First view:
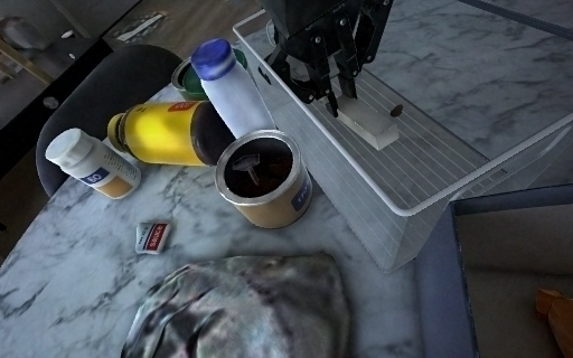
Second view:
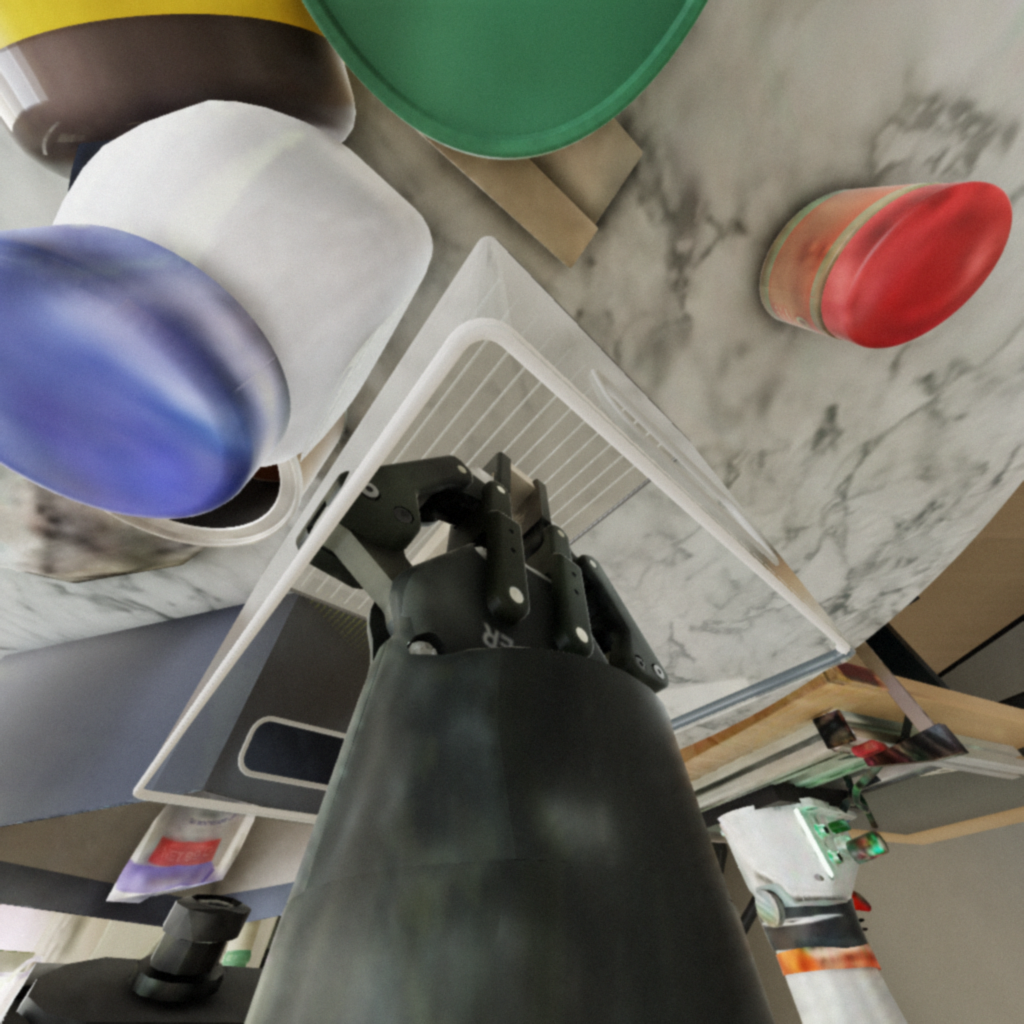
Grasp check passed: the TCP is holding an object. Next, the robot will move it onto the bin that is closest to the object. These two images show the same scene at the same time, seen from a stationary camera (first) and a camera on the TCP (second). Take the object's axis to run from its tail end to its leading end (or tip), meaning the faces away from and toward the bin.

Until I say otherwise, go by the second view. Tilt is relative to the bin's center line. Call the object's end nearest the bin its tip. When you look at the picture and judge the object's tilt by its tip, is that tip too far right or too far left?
The tip is too far left.
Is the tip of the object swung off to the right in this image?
No.
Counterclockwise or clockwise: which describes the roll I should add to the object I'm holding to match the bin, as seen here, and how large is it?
Counterclockwise, 2°.
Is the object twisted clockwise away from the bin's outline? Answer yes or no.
Yes
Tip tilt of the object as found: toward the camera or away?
As found, the tip is tilted 15° away from the camera.
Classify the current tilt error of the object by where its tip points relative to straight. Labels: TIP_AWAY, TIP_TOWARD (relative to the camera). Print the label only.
TIP_AWAY
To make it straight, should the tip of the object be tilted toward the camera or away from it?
The tip should be tilted 15° toward the camera.
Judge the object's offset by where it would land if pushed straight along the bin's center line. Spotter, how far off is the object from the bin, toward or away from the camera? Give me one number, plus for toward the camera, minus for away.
+7.6 mm
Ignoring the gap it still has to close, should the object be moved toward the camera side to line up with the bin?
No
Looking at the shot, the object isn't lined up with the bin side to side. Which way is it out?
Right
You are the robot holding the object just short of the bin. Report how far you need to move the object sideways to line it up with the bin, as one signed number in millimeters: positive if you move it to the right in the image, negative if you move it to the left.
-5.8 mm
